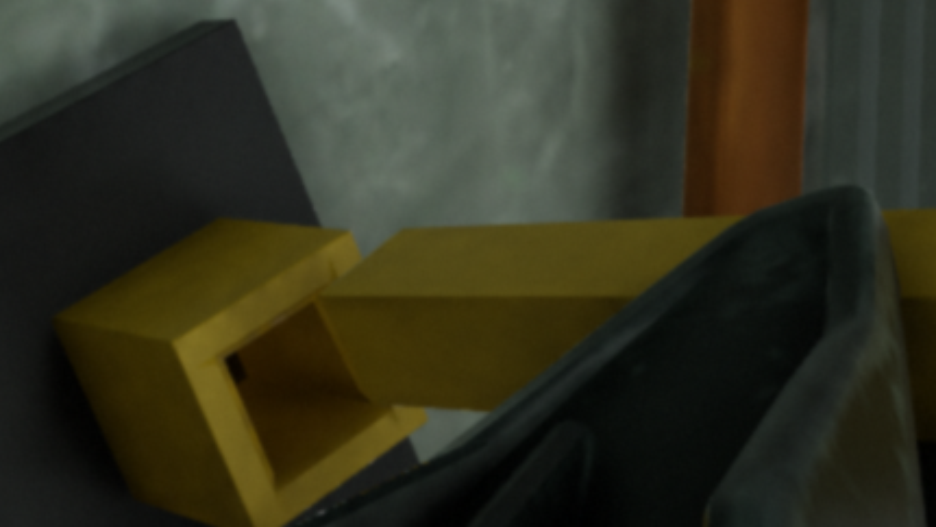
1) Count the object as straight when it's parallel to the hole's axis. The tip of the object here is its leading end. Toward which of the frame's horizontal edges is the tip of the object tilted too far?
Toward the bottom edge

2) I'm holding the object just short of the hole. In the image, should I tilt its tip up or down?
Up

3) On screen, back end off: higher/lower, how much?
Higher, 5°

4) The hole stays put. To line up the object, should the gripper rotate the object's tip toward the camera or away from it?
Rotate the tip 3° away from the camera.

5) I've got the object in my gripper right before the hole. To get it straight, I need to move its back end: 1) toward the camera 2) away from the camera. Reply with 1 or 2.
1

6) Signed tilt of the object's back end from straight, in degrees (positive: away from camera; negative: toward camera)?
+3°

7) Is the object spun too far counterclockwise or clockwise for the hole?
Counterclockwise

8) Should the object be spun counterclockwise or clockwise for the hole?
Clockwise

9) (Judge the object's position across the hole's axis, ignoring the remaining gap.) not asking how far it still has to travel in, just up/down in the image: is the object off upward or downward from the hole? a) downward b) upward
b

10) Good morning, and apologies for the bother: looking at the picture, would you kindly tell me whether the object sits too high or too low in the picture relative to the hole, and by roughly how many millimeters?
Too high, by 8.7 mm

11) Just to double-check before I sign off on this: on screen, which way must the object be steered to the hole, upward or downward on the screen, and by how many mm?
Downward, 8.7 mm

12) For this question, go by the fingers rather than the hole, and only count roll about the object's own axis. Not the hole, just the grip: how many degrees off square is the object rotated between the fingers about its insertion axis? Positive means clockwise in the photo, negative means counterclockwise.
5°

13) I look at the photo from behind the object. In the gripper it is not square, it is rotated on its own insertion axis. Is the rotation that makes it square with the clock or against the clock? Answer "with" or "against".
against

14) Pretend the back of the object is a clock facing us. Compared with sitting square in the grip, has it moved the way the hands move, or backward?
It has moved the way the hands move, 5°.
